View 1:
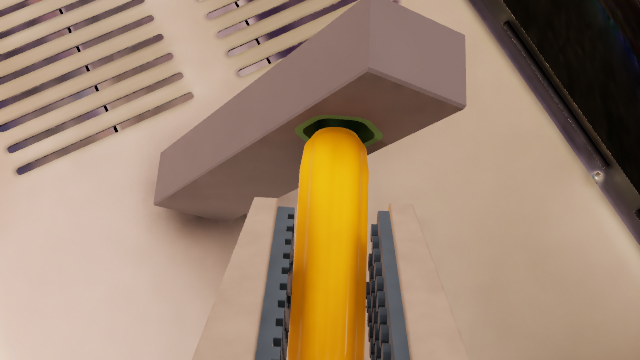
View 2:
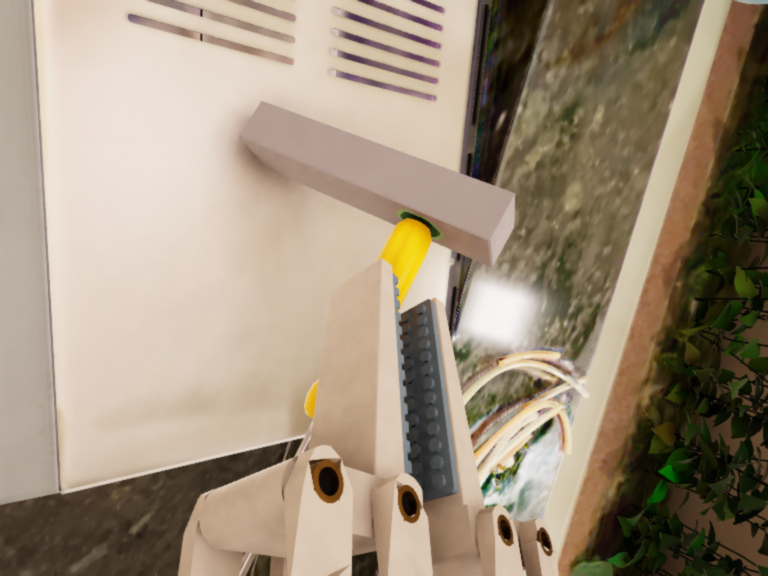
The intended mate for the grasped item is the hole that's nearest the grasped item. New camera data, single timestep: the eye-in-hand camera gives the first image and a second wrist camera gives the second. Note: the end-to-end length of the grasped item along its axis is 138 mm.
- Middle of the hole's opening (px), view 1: [338, 133]
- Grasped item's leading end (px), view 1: [336, 135]
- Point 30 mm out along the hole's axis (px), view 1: [331, 279]
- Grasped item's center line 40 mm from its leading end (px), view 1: [326, 332]
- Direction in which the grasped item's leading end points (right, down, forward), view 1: [0.05, -0.91, 0.42]
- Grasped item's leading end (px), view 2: [417, 224]
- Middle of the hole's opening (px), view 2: [419, 224]
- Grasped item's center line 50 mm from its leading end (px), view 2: [344, 368]
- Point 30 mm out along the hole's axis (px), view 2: [372, 307]
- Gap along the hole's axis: 0.4 mm
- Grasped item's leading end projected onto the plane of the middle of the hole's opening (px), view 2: [418, 223]
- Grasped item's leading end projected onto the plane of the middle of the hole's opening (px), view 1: [336, 133]
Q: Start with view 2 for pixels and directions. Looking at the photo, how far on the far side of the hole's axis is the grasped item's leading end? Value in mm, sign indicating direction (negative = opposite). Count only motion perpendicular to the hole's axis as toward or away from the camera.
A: -0.2
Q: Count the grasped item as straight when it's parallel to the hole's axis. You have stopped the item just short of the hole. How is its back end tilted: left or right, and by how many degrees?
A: Right, 3°
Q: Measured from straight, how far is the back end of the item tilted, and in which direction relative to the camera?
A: 3°, toward the camera
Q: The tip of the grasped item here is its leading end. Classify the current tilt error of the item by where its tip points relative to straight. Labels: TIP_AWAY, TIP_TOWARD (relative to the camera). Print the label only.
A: TIP_AWAY
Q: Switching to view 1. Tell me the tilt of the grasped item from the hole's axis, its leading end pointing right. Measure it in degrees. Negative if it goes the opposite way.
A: 0
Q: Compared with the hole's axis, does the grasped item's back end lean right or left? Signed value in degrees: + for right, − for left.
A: 0
